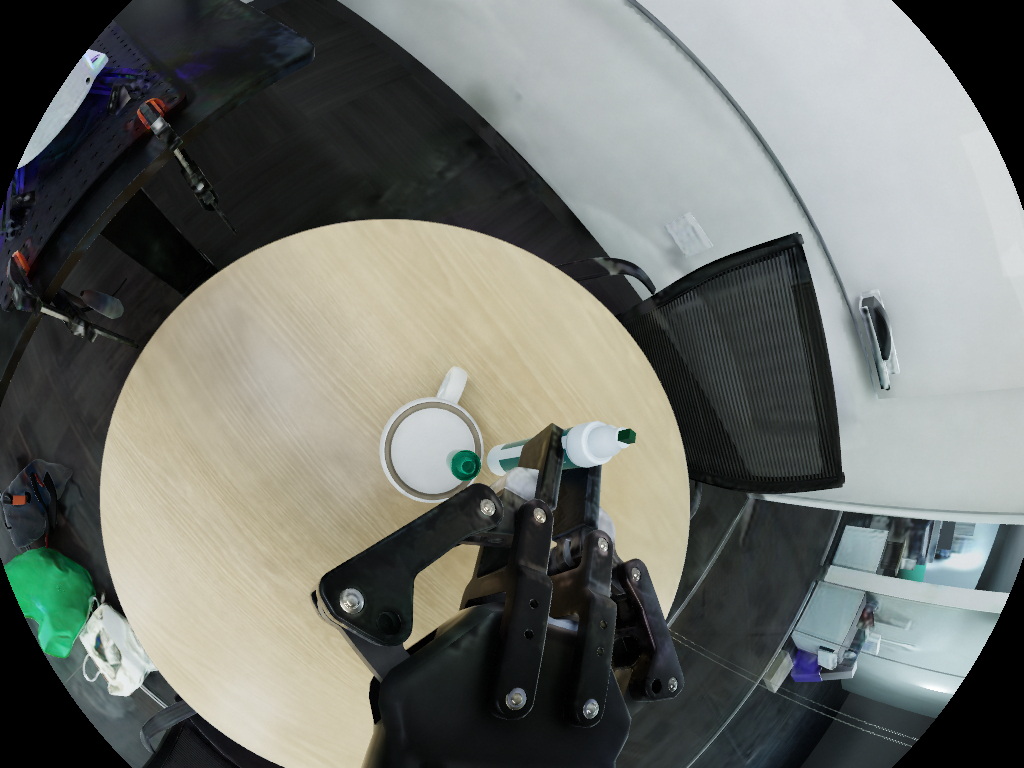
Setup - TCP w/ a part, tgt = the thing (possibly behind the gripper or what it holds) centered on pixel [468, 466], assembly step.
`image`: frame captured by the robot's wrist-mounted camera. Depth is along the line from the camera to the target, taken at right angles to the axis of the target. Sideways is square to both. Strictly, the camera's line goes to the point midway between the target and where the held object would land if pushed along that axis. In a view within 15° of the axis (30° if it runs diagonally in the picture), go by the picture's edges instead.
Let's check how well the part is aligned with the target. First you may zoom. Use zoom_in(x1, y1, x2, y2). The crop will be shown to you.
zoom_in(440, 390, 560, 510)
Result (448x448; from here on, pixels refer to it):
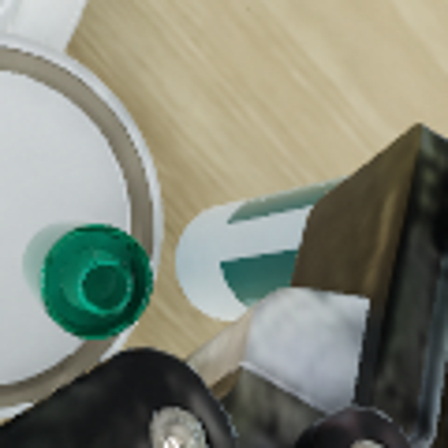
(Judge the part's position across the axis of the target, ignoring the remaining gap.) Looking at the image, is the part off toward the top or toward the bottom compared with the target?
It's off toward the top of the image.
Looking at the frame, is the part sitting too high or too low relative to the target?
Too high
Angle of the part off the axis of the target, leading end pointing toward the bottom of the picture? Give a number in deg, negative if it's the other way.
+11
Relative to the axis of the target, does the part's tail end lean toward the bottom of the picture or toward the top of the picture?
up
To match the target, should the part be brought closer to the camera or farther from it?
Closer
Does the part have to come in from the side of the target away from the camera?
Yes
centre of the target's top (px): [105, 286]
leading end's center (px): [228, 263]
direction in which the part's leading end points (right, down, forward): [-0.41, 0.25, 0.88]
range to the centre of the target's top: 21.8 cm
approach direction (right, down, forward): [-0.37, 0.07, 0.93]
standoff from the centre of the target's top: 4.6 mm
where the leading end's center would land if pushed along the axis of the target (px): [219, 259]
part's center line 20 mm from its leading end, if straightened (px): [276, 279]
